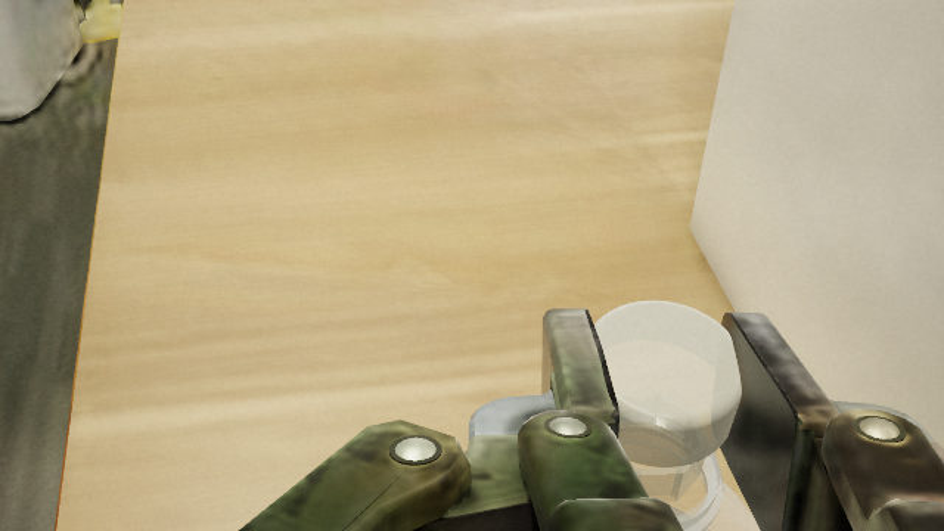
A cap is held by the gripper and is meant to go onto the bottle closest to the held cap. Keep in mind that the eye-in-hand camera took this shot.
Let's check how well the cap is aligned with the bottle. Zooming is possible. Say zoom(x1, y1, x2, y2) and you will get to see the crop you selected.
zoom(480, 261, 750, 531)
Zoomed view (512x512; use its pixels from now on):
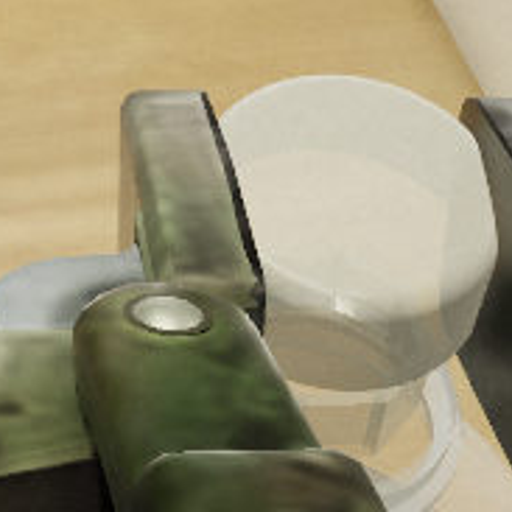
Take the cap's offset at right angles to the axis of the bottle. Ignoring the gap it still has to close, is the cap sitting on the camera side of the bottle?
Yes
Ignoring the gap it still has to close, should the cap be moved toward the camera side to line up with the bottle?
No
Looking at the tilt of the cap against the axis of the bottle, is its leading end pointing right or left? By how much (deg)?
left, 1.3°
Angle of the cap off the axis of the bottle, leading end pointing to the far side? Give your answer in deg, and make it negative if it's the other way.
5.1
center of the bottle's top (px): [322, 322]
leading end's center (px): [332, 264]
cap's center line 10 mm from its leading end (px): [349, 190]
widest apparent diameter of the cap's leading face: 304 px
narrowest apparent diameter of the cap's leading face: 234 px
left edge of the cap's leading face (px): [186, 230]
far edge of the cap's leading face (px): [354, 154]
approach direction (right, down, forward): [-0.02, 0.76, 0.65]
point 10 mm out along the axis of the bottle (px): [337, 248]
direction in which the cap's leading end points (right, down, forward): [-0.02, 0.70, 0.72]
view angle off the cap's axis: 38.1°
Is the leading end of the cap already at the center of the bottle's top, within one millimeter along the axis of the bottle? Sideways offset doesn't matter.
no
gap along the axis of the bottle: 13.9 mm
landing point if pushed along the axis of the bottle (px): [311, 368]
